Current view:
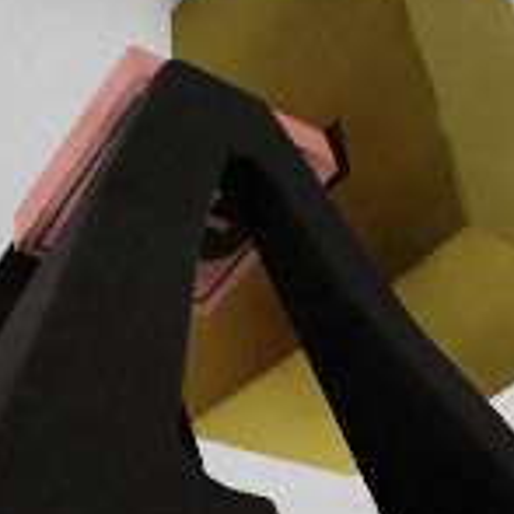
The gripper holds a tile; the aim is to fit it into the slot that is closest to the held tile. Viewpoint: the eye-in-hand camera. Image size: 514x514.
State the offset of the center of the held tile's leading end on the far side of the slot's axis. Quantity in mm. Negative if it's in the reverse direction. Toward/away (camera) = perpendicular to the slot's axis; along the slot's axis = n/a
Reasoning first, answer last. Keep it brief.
Leading end at (265, 229), slot at (269, 211)
Gap along the axis ≈ 7.1 mm
Pushed straight in, it lands at (305, 246)
Its miss has a component of 46.6 px to the near side
Scale that way ≈ 3.77 px/mm
Offset = 46.6 / 3.77 = 12.4 mm
Answer: -12.4
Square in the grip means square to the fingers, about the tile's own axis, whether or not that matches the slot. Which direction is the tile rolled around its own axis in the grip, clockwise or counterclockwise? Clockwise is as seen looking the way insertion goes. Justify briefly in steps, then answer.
Across its leading end, its midline runs from (202, 299) to (333, 149)
Square in the fingers, that would run from (200, 284) to (338, 165)
So it's rolled about 11° counterclockwise
Answer: counterclockwise
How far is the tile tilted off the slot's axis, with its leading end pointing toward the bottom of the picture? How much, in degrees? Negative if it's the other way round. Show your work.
Leading end at (265, 229)
30 mm back along its center line: (68, 151)
If it were straight, that would be at (68, 146)
The difference has a component of 3.8 px toward the bottom of the picture
At about 8.3 px/mm, that's 3.8 / 8.3 = 0.5 mm
Its tail end leans asin(0.5 / 30) = 1° that way, so its leading end points toward the top of the picture
Answer: -1
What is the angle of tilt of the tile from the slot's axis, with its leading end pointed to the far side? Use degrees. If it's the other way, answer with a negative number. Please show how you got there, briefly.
Leading end at (265, 229)
30 mm back along its center line: (68, 151)
If it were straight, that would be at (68, 146)
The difference has a component of 1.7 px to the near side
At about 2.69 px/mm, that's 1.7 / 2.69 = 0.6 mm
Its tail end leans asin(0.6 / 30) = 1° that way, so its leading end points to the far side
Answer: 1
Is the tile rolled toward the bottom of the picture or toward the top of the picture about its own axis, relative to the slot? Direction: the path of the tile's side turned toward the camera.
up
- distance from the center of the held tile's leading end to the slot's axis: 12.6 mm
